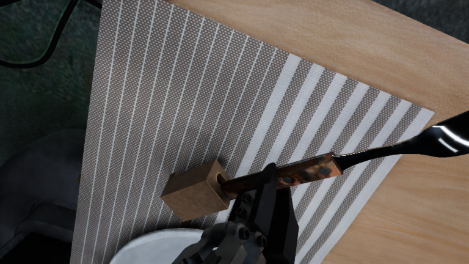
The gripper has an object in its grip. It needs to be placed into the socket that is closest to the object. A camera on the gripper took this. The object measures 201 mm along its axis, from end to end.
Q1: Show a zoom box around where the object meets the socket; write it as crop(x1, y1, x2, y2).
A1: crop(180, 130, 280, 230)
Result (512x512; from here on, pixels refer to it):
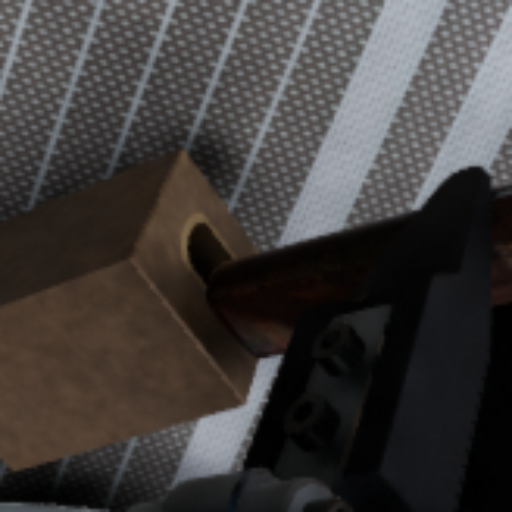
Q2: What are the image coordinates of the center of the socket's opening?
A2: (220, 272)
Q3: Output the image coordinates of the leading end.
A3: (234, 312)
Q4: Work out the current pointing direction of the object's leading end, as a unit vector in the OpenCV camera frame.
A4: [-0.72, 0.33, 0.61]
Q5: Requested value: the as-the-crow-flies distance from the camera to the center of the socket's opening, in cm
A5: 21.0 cm
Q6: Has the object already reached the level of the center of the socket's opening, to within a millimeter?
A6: yes
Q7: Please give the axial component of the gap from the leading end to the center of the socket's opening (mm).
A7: 0.8
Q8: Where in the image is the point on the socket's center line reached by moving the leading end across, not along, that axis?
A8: (223, 270)
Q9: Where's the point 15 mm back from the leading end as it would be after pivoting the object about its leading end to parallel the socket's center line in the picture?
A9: (307, 288)
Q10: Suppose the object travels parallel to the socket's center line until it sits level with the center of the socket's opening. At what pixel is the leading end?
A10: (231, 313)
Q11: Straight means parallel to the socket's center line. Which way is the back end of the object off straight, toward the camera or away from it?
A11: Toward the camera, by 12°.
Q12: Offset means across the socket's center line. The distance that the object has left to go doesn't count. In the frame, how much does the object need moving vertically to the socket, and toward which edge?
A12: 7.2 mm, toward the top edge
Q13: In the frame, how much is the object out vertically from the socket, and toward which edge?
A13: 7.2 mm, toward the bottom edge
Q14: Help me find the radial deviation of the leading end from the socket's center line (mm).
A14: 7.2
